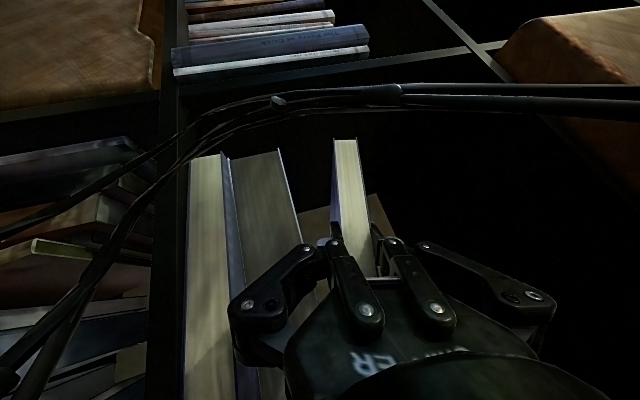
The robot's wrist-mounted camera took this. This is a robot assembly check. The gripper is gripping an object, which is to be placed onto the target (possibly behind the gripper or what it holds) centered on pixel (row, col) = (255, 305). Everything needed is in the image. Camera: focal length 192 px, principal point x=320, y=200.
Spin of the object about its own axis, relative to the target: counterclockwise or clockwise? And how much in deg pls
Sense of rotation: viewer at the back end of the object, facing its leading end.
6° clockwise
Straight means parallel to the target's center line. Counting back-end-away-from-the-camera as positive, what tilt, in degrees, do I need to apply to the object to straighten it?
6 degrees
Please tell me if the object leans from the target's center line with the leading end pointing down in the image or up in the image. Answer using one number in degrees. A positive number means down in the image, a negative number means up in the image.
-14
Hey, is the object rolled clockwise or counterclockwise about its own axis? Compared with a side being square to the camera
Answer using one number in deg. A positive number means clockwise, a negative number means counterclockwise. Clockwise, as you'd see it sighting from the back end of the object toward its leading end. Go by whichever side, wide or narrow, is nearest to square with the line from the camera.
+13
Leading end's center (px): x=334, y=246
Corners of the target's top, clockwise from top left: x=278, y=145, x=340, y=386, x=321, y=317, x=294, y=215
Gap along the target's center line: 40 mm
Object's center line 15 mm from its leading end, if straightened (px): x=344, y=242
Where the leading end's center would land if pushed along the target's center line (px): x=305, y=254
